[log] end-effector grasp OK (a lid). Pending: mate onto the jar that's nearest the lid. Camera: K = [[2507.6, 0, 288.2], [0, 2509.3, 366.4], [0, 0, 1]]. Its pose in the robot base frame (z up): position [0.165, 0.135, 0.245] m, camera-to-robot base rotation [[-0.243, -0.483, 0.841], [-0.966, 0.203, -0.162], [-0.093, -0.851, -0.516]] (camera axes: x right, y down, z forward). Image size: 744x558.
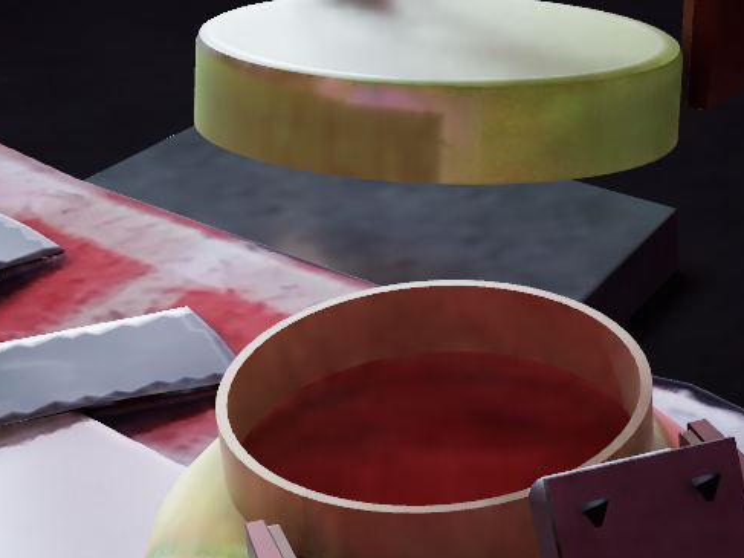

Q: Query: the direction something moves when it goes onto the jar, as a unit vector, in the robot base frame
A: [0.00, 0.00, -1.00]
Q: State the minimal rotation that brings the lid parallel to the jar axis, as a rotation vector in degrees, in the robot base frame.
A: [-10, -11, 0]
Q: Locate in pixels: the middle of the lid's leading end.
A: (434, 125)
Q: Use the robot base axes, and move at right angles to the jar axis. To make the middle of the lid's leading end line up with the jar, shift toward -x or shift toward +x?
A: -x
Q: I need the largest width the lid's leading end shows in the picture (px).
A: 481 px
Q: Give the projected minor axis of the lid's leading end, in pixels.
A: 106 px
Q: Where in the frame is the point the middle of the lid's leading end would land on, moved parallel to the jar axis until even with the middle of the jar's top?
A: (450, 344)
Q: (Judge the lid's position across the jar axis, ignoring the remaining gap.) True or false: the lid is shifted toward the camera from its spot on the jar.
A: False
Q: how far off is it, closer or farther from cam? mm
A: farther, 14.6 mm
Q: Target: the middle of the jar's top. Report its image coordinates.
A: (432, 387)
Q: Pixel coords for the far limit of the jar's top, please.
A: (425, 279)
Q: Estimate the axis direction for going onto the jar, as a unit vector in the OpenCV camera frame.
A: [0.09, 0.85, 0.52]
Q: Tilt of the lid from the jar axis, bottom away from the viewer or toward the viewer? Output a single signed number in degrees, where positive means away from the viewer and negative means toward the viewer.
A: -13
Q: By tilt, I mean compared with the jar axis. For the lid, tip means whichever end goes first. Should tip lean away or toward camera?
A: away
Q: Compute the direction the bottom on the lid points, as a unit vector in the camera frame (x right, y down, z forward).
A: [-0.02, 0.95, 0.31]
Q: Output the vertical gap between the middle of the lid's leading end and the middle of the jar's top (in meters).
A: 0.0447 m
